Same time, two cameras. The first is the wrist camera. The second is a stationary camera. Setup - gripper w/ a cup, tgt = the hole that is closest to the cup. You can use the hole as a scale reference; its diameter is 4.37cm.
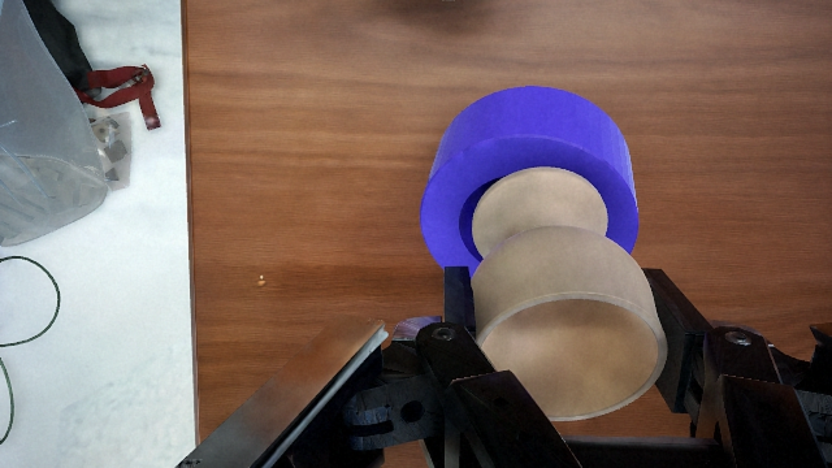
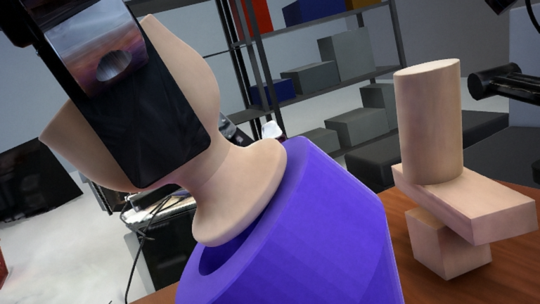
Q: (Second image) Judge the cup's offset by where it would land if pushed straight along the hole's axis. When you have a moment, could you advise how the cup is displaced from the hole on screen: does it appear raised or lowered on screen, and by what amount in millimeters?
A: Raised, 7.3 mm
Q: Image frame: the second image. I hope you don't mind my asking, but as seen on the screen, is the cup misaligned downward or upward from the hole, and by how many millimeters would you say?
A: Upward, 7.3 mm
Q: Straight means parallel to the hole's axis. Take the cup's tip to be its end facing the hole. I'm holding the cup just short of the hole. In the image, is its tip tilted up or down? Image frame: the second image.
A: Down
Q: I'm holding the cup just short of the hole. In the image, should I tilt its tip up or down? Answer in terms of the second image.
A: Up
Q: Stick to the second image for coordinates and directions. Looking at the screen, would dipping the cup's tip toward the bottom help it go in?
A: No
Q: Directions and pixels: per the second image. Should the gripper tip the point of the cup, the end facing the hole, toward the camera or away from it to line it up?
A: Toward the camera
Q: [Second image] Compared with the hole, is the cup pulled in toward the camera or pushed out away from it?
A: Pulled in
